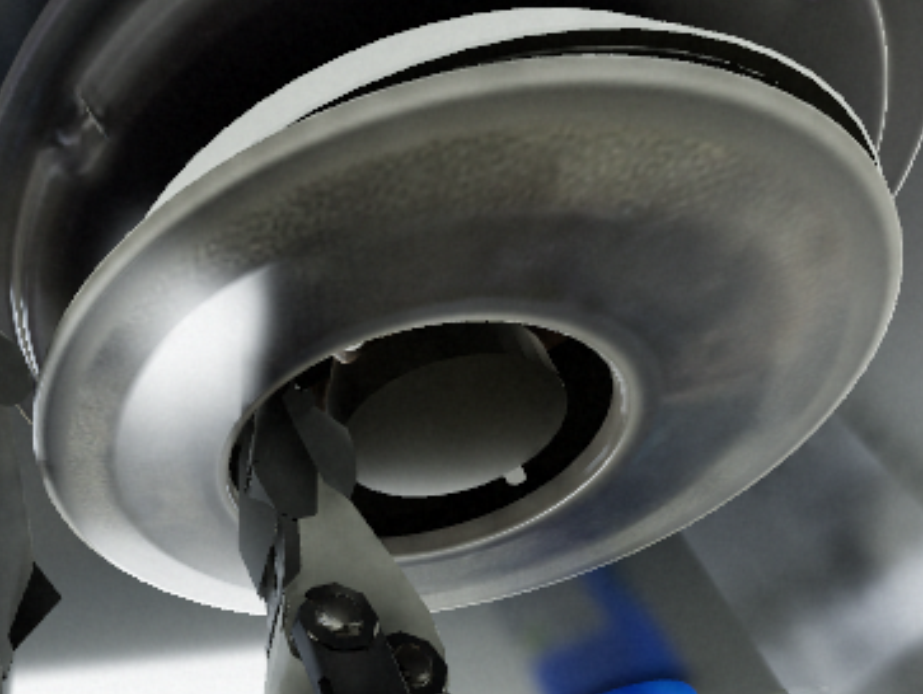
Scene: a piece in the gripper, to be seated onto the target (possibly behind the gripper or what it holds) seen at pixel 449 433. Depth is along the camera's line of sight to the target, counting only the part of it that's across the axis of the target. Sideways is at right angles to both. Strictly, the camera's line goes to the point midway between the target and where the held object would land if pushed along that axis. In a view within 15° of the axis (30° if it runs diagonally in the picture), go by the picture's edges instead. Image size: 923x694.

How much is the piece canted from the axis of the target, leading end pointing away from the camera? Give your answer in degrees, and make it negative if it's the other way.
-1
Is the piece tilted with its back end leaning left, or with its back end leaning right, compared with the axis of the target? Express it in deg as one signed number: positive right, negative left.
-1
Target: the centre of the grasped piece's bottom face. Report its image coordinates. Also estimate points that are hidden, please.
[408, 443]
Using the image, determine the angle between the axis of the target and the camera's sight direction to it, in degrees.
54
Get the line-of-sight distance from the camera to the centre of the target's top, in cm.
14.1 cm
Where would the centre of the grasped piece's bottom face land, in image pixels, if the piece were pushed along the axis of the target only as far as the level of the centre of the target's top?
[404, 433]
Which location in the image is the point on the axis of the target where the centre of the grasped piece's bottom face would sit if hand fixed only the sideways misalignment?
[453, 443]
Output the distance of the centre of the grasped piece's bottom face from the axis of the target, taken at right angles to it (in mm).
8.3
